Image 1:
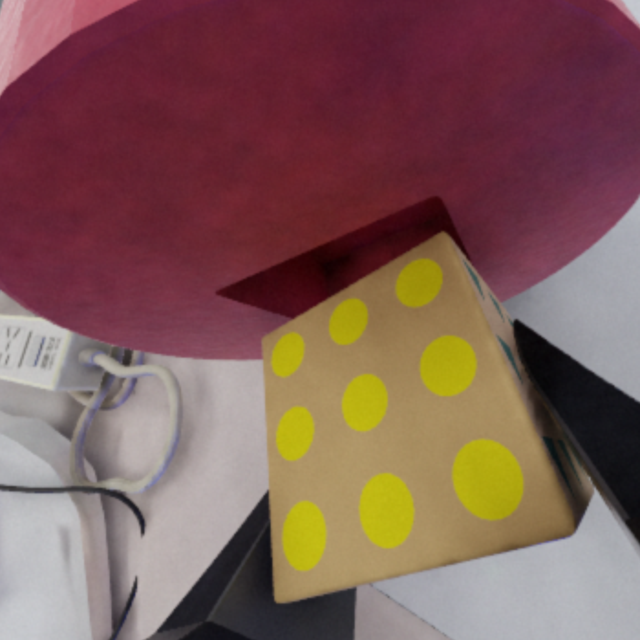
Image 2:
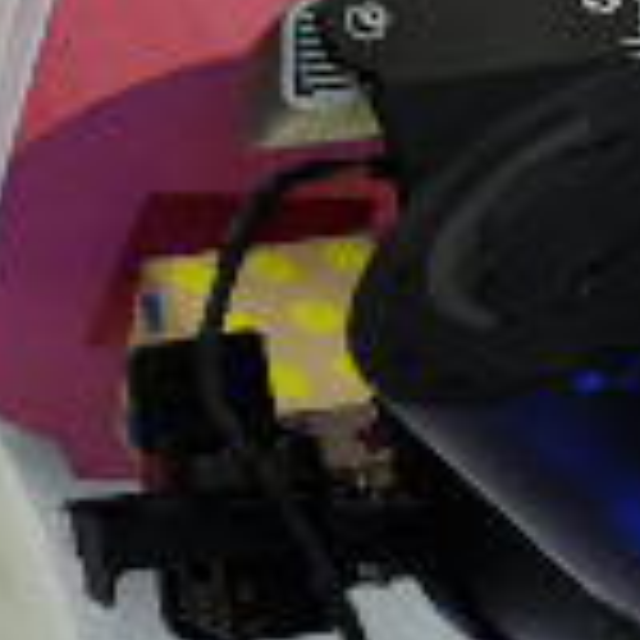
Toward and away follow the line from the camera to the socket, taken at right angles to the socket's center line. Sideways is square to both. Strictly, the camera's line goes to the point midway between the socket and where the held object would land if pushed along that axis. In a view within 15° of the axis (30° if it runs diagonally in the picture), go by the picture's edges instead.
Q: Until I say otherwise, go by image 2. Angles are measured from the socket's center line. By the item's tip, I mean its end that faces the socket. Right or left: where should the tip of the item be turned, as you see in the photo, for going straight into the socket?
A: right
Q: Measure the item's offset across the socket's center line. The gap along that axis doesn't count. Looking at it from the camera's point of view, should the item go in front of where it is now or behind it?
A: front
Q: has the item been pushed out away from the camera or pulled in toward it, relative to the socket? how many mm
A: pushed out away from the camera, 10 mm
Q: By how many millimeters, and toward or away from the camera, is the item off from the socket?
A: 10 mm away from the camera.
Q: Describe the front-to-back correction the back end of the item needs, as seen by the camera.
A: Leaning away from the camera
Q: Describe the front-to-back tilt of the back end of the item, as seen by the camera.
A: Leaning toward the camera
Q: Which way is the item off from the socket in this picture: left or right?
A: left
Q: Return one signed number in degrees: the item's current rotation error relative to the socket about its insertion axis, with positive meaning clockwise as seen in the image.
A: -7
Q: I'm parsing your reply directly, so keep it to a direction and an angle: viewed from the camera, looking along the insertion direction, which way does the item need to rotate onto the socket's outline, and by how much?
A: clockwise 7°
